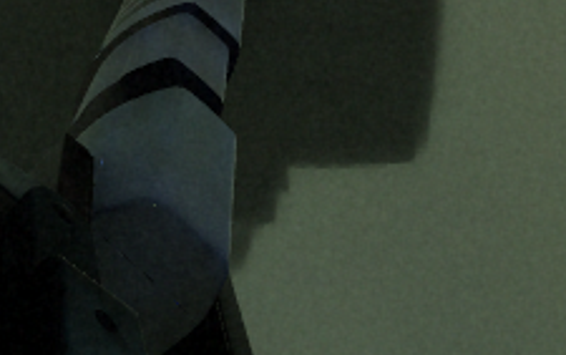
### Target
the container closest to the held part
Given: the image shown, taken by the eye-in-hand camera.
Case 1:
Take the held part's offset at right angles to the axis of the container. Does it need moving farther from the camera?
No.
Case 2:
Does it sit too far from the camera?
Yes.
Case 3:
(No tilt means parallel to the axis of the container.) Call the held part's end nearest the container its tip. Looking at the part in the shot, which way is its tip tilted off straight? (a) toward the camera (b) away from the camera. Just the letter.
b
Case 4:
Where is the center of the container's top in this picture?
(136, 136)
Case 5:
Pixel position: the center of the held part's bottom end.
(136, 174)
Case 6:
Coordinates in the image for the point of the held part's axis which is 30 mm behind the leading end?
(111, 257)
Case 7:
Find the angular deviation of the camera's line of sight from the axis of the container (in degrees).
31 degrees
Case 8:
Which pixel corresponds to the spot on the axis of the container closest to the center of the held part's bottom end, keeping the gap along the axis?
(131, 151)
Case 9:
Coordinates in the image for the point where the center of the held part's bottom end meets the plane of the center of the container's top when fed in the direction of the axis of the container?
(140, 159)
